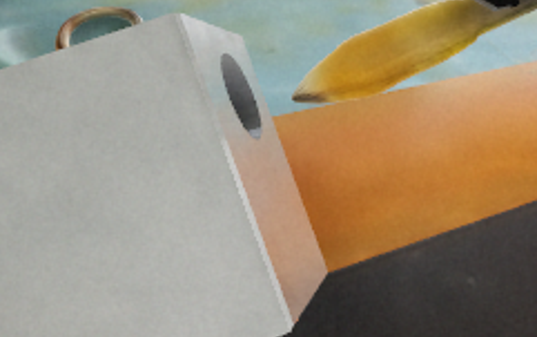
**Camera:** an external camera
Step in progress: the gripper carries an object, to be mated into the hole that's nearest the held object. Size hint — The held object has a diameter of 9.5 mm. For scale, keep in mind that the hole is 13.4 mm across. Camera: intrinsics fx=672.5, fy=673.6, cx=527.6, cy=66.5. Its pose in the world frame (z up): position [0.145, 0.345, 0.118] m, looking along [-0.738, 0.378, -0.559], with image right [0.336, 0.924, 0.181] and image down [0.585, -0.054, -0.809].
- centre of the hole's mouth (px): [242, 96]
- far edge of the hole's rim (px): [253, 93]
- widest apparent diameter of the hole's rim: 94 px
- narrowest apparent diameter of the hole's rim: 24 px
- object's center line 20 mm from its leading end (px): [412, 45]
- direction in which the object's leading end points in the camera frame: [-0.91, 0.42, -0.08]
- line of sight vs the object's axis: 76°
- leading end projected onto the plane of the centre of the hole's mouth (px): [252, 113]
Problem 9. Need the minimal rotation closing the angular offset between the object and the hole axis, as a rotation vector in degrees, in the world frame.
[-6, 0, 0]
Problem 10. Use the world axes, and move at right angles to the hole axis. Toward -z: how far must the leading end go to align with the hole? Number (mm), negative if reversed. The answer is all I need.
-3.2
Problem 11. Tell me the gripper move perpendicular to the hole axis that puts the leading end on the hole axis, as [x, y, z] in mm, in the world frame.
[-0.2, -1.2, 3.2]
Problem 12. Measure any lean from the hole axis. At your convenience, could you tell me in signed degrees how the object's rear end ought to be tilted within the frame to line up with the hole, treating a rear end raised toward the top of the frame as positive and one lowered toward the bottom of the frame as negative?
-5°
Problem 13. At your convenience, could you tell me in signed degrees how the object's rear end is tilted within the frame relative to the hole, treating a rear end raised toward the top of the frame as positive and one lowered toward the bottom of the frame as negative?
+5°
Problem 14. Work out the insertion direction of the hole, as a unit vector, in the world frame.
[0.00, -0.93, -0.36]
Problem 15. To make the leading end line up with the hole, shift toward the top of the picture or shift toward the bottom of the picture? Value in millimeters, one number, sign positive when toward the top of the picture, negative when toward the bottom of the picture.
2.9
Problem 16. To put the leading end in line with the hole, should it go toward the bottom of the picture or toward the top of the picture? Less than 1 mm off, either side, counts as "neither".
up
